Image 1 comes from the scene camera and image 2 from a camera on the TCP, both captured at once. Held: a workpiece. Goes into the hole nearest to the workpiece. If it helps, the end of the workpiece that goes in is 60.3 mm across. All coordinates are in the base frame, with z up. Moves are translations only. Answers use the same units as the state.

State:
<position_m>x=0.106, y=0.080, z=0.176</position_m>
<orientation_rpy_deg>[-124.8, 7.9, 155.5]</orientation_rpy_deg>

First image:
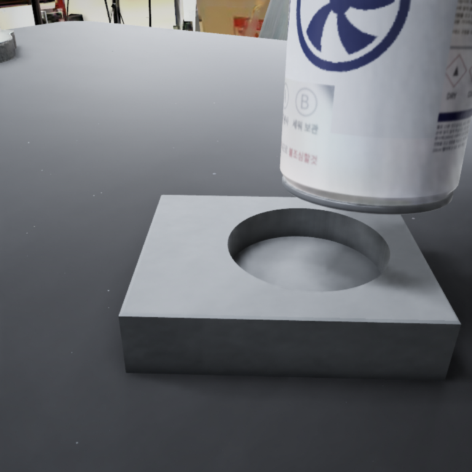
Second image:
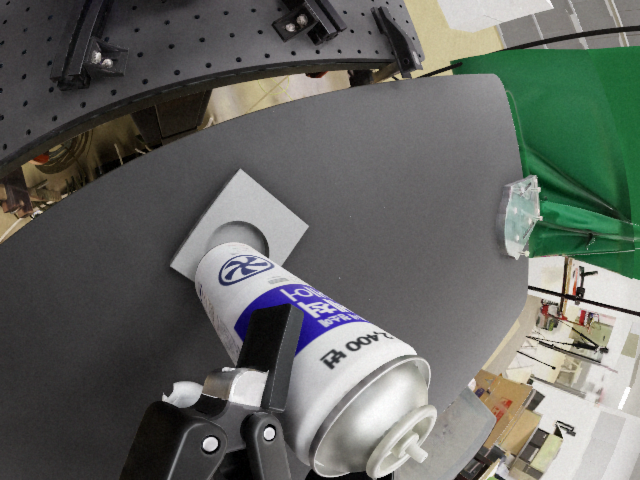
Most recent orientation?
[-124.8, 7.9, 155.5]
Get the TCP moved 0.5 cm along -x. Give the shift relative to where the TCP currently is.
x=-0.005, y=0.000, z=0.000
